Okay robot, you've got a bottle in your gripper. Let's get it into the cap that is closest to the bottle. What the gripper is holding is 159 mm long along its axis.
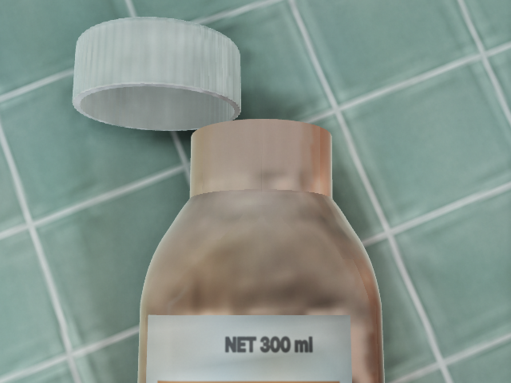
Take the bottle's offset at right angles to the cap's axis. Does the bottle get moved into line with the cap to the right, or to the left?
left

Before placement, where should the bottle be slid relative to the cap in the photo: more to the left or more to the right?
It should be slid more to the left.

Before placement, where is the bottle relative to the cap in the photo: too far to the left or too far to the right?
It's too far to the right.
